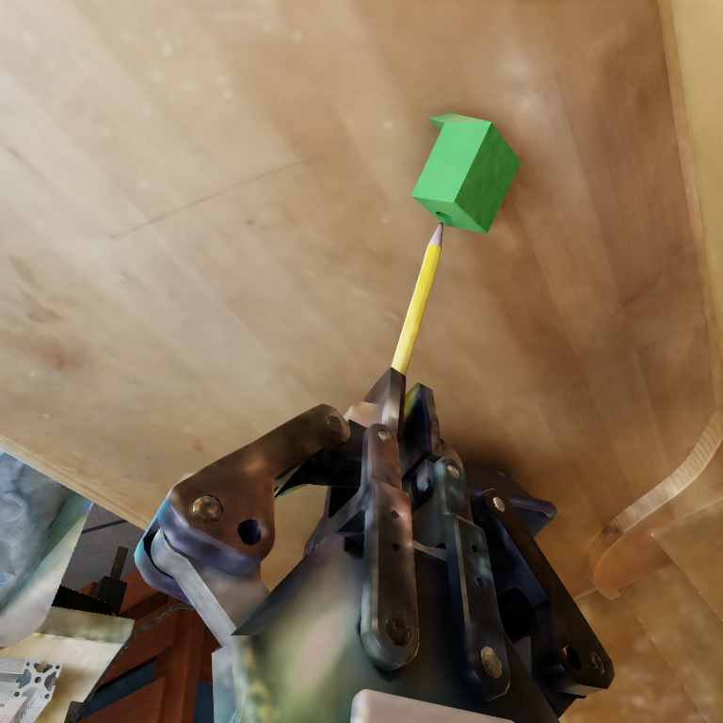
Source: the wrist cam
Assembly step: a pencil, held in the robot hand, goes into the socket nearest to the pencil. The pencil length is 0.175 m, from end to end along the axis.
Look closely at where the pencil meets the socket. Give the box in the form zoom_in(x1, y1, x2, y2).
zoom_in(390, 200, 490, 300)
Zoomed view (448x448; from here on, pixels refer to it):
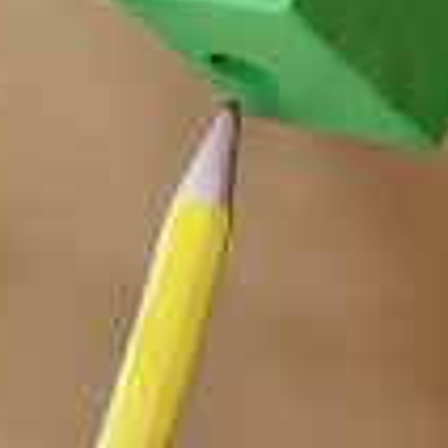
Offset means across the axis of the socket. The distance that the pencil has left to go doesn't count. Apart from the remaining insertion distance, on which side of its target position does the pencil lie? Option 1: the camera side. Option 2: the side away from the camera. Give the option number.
2
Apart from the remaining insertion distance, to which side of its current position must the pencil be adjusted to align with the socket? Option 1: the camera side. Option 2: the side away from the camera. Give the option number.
1
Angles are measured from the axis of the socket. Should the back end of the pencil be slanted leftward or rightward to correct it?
It should be slanted leftward.
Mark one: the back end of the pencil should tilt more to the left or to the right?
left
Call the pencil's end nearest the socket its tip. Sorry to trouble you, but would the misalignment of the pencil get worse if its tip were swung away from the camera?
Yes
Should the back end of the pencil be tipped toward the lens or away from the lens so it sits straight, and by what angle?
Away from the lens, 25.1°
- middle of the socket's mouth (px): (243, 72)
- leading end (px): (233, 104)
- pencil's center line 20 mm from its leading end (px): (188, 248)
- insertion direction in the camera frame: [0.42, -0.90, -0.10]
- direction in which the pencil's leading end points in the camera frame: [0.30, -0.89, 0.33]
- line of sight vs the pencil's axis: 50.8°
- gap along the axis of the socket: 2.2 mm
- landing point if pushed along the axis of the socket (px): (242, 85)
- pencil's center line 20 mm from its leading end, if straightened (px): (154, 268)
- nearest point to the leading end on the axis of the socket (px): (234, 91)
